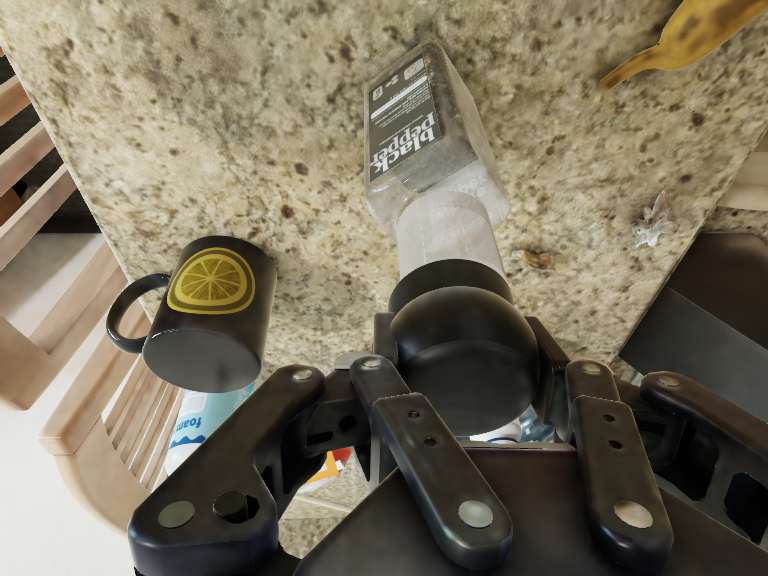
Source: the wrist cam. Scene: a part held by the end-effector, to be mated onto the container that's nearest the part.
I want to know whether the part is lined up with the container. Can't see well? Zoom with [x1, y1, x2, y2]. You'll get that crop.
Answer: [300, 190, 530, 420]
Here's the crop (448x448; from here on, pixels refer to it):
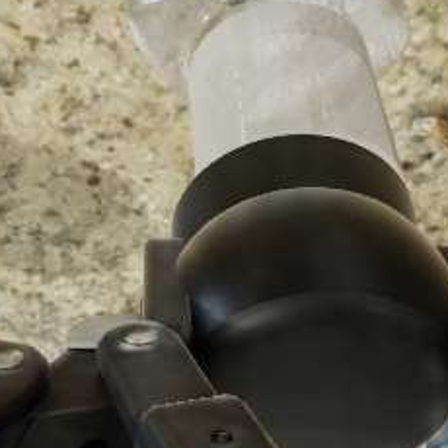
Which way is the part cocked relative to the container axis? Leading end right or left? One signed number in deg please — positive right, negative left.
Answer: 0
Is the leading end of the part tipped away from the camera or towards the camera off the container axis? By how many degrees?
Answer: Away, 9°
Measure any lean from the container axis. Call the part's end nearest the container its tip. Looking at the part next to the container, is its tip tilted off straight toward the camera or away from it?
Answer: Its tip is tilted off away from the camera.
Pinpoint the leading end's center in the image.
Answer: (291, 231)
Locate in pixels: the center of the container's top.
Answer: (301, 206)
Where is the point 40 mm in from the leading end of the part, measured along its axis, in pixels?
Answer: (317, 392)
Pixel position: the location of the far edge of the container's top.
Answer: (311, 269)
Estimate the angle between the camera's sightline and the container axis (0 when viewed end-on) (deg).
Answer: 49°
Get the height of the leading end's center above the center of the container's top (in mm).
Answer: 6.1 mm
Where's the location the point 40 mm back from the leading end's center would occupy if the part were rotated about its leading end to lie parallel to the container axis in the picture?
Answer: (321, 413)
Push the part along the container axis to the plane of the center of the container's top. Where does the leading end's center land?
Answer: (287, 208)
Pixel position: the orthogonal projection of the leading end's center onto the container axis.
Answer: (305, 229)
